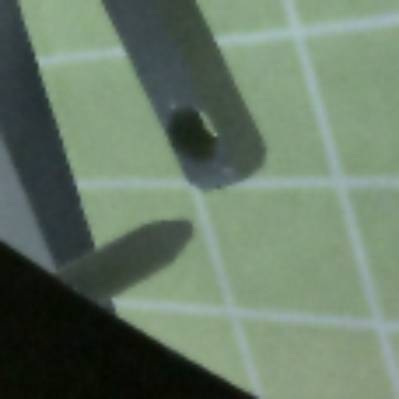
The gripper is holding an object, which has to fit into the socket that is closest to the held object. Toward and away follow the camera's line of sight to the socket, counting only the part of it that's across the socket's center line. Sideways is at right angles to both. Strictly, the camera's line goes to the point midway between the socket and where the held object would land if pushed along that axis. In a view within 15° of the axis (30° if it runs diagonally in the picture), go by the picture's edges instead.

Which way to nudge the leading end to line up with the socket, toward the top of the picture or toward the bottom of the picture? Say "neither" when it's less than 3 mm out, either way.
up
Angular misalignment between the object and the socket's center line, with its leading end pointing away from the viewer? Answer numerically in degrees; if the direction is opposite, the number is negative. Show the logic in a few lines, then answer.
If it were straight, the object would be seen about 47° from end-on
It's seen about 49° from end-on
Its tail end leans 49 - 47 = 2° away from the viewer, so its leading end points toward the viewer
So: -2
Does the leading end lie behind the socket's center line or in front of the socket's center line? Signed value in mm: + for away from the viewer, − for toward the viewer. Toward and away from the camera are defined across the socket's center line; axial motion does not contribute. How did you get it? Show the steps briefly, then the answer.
Leading end at (188, 227), socket at (191, 134)
Gap along the axis ≈ 14.1 mm
Pushed straight in, it lands at (256, 176)
Its miss has a component of 28.9 px toward the viewer
Scale that way ≈ 5.82 px/mm
Offset = 28.9 / 5.82 = 5.0 mm
So: -5.0
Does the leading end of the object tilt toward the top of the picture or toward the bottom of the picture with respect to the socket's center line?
down
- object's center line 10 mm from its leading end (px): (126, 261)
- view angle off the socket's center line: 44 degrees
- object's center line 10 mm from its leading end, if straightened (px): (133, 268)
